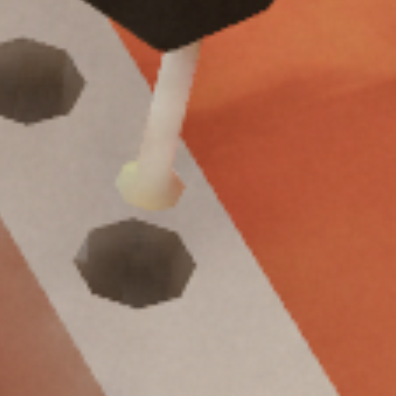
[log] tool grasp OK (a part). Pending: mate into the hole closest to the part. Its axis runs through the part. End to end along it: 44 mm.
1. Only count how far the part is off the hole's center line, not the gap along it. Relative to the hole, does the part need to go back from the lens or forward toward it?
Back from the lens, 3 mm.

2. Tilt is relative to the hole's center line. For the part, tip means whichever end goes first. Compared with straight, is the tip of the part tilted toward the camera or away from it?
The tip is tilted 6° toward the camera.

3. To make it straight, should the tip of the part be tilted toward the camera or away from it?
The tip should be tilted 6° away from the camera.

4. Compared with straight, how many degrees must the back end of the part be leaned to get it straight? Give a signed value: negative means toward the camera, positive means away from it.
-6°

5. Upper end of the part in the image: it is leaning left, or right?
right

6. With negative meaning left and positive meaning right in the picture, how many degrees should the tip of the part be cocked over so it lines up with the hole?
5°

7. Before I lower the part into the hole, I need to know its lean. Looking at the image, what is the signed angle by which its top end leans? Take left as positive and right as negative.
-5°
